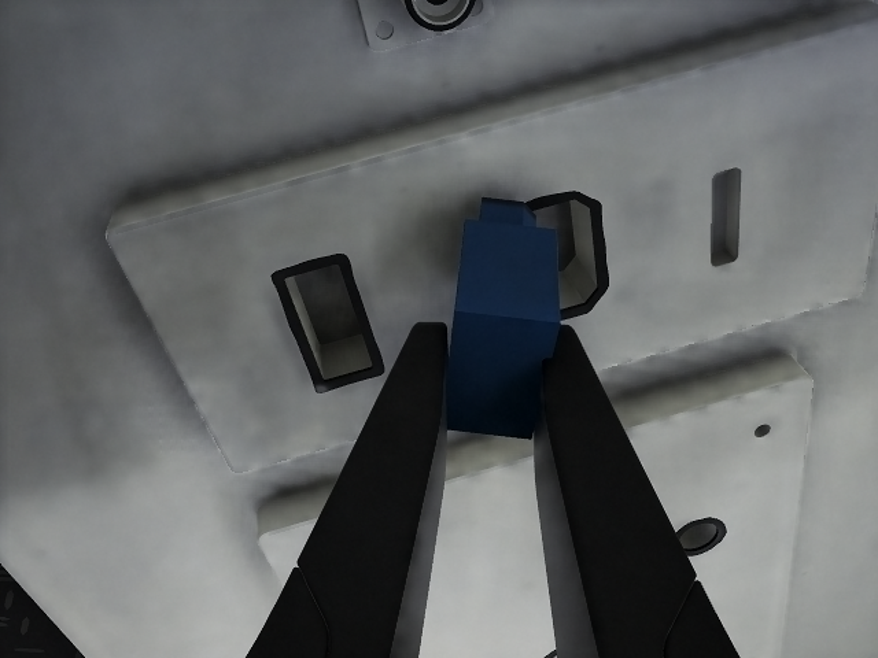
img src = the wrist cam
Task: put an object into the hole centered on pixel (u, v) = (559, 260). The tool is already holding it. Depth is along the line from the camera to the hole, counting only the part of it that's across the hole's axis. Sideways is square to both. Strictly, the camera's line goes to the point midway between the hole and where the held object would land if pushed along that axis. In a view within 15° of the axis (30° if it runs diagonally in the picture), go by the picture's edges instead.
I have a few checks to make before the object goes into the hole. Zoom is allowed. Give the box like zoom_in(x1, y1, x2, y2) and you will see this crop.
zoom_in(300, 130, 640, 470)
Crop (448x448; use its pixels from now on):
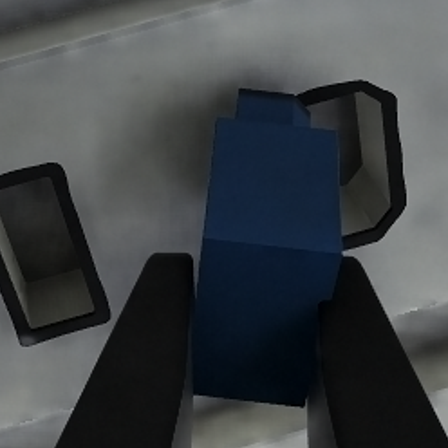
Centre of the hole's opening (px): [340, 172]
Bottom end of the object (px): [265, 154]
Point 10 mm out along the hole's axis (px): [369, 216]
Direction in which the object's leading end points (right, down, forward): [0.09, -0.68, 0.72]
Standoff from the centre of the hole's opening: 3.1 mm
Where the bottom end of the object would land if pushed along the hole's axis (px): [258, 141]
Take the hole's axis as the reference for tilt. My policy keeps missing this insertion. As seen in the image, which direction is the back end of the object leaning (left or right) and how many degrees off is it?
Left, 18 degrees
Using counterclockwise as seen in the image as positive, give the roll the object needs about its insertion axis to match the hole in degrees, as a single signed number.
16
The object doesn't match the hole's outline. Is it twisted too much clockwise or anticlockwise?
clockwise
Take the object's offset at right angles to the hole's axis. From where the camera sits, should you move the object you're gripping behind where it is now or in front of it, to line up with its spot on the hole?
Behind
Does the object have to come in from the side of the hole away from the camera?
No
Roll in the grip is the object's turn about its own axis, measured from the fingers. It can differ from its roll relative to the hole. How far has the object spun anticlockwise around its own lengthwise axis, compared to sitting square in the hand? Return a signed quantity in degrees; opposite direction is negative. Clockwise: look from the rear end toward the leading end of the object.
-6
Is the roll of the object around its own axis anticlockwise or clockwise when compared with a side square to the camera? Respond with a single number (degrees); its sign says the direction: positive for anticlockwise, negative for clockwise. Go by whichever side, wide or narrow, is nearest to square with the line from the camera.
-5
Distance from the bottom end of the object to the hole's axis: 11.4 mm
